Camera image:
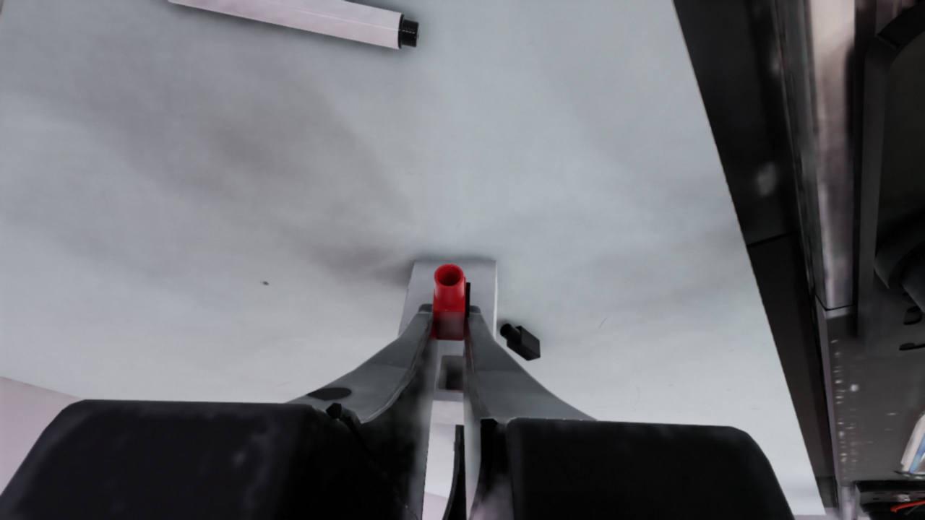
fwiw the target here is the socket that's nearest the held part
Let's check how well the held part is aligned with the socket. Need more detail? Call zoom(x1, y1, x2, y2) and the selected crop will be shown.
zoom(310, 160, 540, 390)
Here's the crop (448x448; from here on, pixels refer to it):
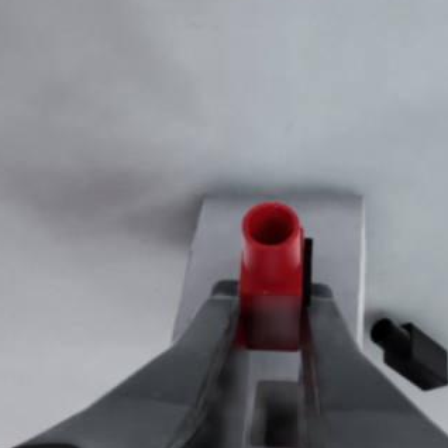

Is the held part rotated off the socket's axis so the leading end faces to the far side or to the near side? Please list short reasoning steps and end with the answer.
If it were straight, the held part would be seen about 31° from end-on
It's seen about 26° from end-on
Its tail end leans 31 - 26 = 5° to the near side, so its leading end points to the far side
Answer: far side

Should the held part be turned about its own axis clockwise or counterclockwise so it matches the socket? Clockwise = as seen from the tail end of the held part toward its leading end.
clockwise

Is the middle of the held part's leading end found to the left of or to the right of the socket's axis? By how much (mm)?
3.1 mm right

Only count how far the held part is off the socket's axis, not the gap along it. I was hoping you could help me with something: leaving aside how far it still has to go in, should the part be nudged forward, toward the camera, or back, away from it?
forward
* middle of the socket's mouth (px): (284, 413)
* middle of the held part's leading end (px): (278, 318)
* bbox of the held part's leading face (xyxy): [244, 287, 310, 352]
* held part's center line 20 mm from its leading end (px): (276, 267)
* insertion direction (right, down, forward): [0.09, 0.64, 0.77]
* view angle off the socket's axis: 24°
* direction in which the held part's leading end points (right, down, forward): [-0.01, 0.58, 0.81]
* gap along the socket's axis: 26.5 mm
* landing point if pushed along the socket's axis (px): (291, 379)
